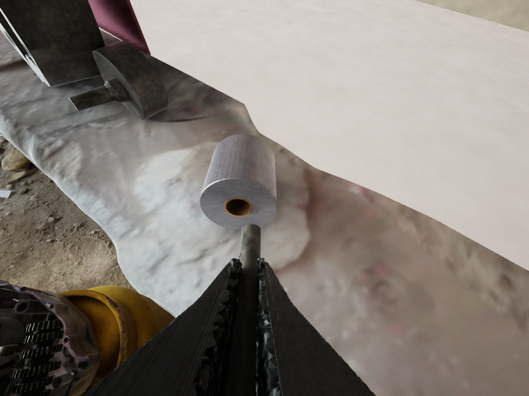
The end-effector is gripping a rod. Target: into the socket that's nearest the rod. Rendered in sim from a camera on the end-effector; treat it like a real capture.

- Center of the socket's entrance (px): [238, 207]
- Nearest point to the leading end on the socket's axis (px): [235, 227]
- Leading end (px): [251, 229]
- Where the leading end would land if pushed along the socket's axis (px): [252, 209]
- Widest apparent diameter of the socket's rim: 25 px
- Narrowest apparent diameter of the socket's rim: 16 px
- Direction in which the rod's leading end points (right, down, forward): [0.01, -0.69, 0.73]
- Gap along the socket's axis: 15.3 mm
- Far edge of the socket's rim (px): [238, 215]

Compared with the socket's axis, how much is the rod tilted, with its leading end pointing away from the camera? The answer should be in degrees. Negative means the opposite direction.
+2.1

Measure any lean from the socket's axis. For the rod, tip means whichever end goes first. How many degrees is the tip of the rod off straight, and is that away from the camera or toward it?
2.1°, away from the camera
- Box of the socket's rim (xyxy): [226, 199, 250, 215]
